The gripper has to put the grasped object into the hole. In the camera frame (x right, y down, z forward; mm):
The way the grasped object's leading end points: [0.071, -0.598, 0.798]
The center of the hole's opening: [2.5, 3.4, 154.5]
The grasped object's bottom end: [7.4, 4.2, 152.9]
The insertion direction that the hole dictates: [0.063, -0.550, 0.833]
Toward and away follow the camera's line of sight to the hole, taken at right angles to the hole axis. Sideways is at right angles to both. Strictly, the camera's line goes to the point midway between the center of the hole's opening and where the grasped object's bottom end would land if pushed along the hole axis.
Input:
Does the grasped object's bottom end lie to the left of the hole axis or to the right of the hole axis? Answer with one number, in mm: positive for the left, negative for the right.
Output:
-5.0
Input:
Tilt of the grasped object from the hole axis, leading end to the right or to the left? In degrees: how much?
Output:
0 degrees
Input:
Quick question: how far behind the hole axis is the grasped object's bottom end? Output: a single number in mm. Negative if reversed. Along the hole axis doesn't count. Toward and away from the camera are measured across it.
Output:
-0.4
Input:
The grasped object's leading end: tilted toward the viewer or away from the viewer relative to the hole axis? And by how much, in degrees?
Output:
3 degrees toward
